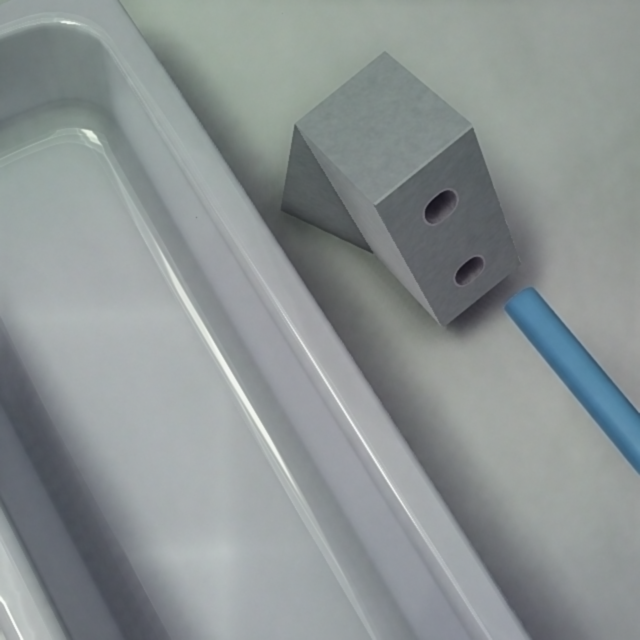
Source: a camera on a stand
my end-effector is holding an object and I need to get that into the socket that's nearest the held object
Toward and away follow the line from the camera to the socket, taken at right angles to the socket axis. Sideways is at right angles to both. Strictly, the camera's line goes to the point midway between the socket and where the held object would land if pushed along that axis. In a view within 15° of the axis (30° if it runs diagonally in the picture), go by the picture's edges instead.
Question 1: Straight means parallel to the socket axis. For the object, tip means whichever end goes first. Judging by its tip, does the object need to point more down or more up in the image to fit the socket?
down
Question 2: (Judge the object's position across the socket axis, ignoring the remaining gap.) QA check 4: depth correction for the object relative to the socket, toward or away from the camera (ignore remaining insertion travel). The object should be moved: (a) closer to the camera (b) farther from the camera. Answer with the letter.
b
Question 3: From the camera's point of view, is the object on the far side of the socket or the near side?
The near side
